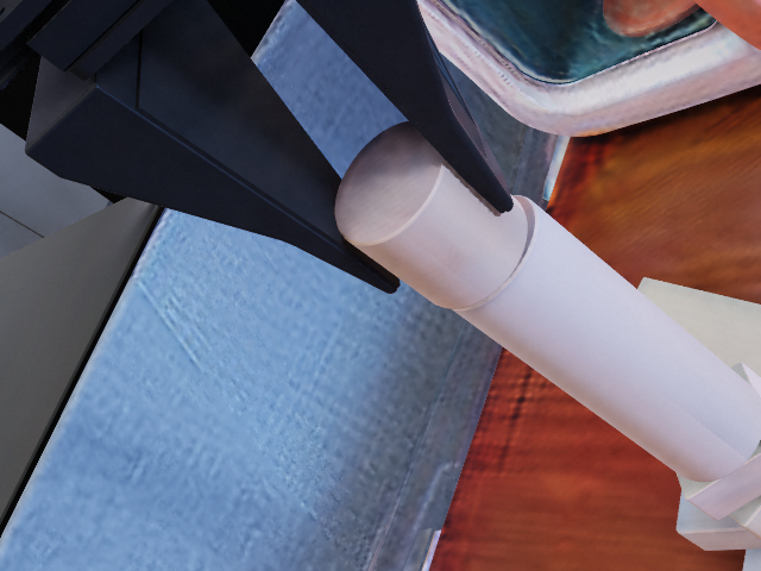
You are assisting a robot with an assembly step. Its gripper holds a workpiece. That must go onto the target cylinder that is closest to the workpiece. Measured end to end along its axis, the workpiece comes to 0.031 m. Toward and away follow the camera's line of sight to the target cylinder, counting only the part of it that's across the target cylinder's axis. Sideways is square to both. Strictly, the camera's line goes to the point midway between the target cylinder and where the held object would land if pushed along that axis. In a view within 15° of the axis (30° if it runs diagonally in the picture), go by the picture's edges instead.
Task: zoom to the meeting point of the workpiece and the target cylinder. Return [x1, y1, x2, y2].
[380, 80, 700, 400]
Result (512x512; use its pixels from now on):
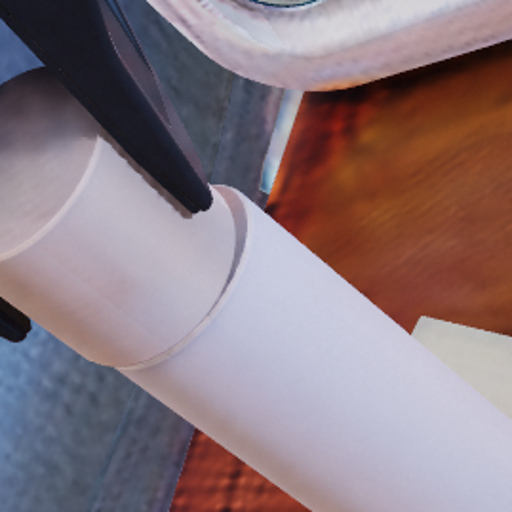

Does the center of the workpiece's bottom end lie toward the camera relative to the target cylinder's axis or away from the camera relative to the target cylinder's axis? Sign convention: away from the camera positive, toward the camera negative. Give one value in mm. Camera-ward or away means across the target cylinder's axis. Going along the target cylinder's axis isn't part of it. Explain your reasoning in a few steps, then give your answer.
Leading end at (148, 273), target cylinder at (167, 273)
Gap along the axis ≈ 2.9 mm
Pushed straight on, it lands at (163, 284)
Its miss has a component of 3.7 px toward the camera
Scale that way ≈ 3.75 px/mm
Offset = 3.7 / 3.75 = 1.0 mm
Answer: -1.0

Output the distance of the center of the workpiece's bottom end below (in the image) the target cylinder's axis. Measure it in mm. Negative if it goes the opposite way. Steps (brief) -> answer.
Leading end at (148, 273), target cylinder at (167, 273)
Gap along the axis ≈ 2.9 mm
Pushed straight on, it lands at (163, 284)
Its miss has a component of 11.3 px down in the image
Scale that way ≈ 7.19 px/mm
Offset = 11.3 / 7.19 = 1.6 mm
Answer: 1.6

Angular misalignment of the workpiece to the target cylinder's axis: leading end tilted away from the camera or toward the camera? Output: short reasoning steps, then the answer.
If it were straight, the workpiece would be seen about 59° from end-on
It's seen about 48° from end-on
Its tail end leans 59 - 48 = 11° toward the camera, so its leading end points away from the camera
Answer: away

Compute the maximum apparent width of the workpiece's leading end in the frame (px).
212 px

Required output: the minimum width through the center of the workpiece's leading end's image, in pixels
142 px

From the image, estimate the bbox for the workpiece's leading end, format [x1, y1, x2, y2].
[65, 180, 238, 369]

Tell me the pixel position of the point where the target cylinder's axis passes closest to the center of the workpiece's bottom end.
(152, 262)

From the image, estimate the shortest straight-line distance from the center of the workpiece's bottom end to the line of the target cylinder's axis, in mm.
1.9 mm
